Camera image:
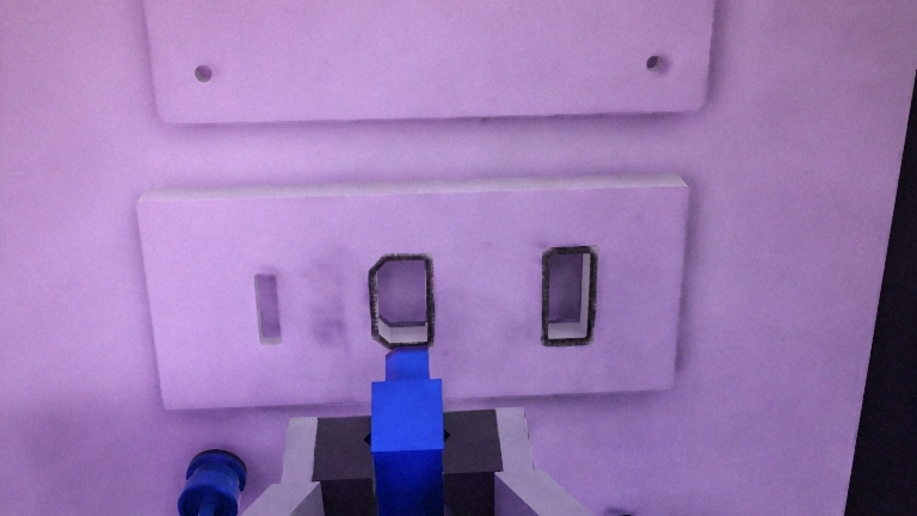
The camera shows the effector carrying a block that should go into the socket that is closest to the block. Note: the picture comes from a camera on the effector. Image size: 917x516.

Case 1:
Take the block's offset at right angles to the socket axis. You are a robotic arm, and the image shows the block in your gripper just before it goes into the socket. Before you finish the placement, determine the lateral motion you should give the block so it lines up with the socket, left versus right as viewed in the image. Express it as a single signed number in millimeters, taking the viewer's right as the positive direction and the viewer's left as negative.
-0.7 mm
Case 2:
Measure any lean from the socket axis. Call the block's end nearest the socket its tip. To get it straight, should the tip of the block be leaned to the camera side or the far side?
Lean it 18° to the far side.
